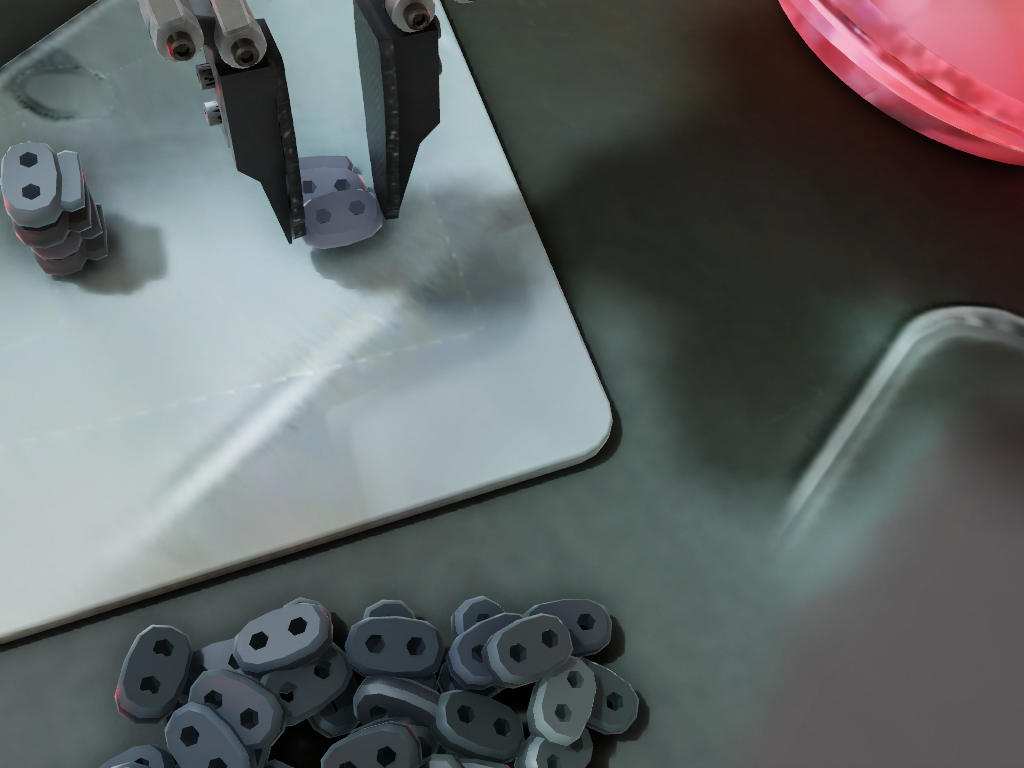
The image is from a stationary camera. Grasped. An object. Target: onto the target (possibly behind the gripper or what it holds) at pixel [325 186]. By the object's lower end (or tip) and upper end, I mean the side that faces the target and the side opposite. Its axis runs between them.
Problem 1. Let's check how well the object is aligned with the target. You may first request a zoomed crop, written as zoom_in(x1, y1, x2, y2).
zoom_in(220, 150, 420, 350)
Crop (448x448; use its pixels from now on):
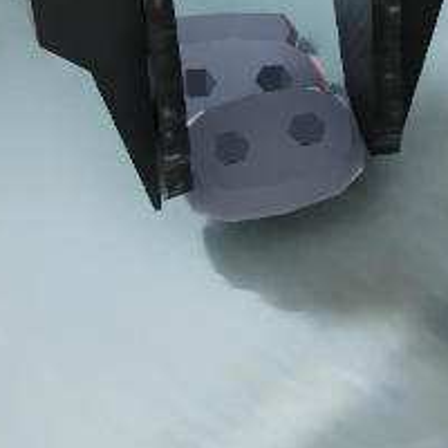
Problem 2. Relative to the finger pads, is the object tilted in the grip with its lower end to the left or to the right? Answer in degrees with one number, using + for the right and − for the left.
0
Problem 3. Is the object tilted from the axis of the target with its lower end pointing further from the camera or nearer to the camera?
Further
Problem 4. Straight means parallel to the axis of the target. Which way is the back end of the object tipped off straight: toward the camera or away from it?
The back end is tipped toward the camera.
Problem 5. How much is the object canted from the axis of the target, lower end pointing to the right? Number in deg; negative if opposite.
0
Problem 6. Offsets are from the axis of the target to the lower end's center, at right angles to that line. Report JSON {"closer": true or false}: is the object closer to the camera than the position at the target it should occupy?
{"closer": true}
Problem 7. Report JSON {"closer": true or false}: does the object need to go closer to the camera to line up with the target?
{"closer": false}
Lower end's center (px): (267, 169)
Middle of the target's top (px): (235, 80)
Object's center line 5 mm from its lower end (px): (268, 148)
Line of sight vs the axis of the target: 33°
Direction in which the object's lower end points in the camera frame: [-0.15, 0.37, 0.92]
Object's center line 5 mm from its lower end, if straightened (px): (268, 146)
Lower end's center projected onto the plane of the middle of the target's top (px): (267, 182)
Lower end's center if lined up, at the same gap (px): (235, 67)
